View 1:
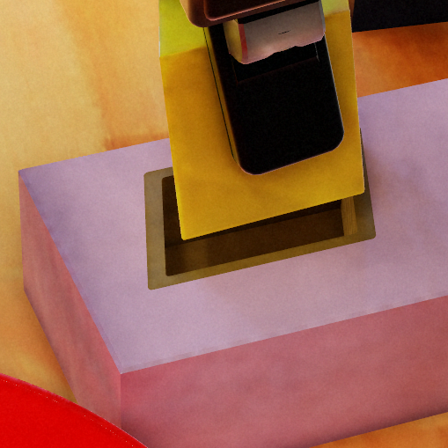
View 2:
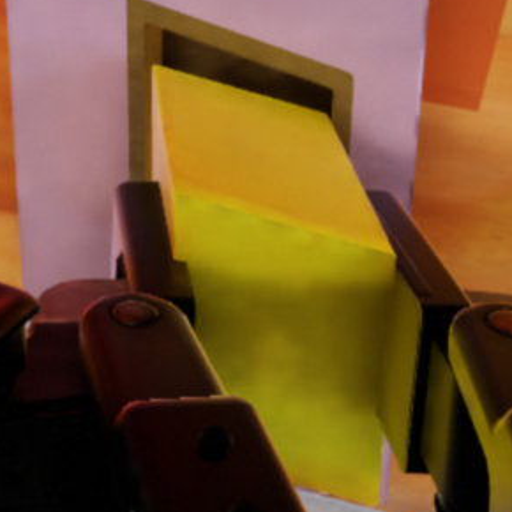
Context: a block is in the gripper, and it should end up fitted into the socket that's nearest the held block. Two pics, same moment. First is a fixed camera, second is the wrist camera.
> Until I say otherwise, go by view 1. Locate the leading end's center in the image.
(271, 184)

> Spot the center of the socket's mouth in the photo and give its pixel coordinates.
(258, 205)

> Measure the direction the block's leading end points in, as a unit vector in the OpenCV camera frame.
[0.09, 0.86, 0.50]

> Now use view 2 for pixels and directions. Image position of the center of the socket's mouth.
(235, 168)

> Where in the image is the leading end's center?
(237, 198)

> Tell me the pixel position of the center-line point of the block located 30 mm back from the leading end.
(268, 312)

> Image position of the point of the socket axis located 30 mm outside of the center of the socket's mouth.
(216, 280)

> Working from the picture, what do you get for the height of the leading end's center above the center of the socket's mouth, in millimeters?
4.0 mm

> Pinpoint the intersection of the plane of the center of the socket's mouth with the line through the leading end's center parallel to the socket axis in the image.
(239, 185)

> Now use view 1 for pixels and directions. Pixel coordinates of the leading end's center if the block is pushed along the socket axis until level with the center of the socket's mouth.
(270, 199)

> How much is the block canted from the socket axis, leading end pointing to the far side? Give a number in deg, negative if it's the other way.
-11

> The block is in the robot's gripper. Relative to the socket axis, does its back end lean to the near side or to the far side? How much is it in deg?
Far side, 11 degrees

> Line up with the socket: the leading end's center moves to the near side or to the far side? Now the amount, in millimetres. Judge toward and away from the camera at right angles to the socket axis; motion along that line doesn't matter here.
Near side, 1.8 mm

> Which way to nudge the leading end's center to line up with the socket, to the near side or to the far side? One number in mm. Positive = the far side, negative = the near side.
-1.8

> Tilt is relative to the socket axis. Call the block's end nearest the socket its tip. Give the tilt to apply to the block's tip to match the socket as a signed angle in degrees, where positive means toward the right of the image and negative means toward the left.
-7°

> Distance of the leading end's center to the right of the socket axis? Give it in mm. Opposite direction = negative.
+2.4

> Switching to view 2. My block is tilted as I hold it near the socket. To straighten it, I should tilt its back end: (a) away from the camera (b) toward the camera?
a
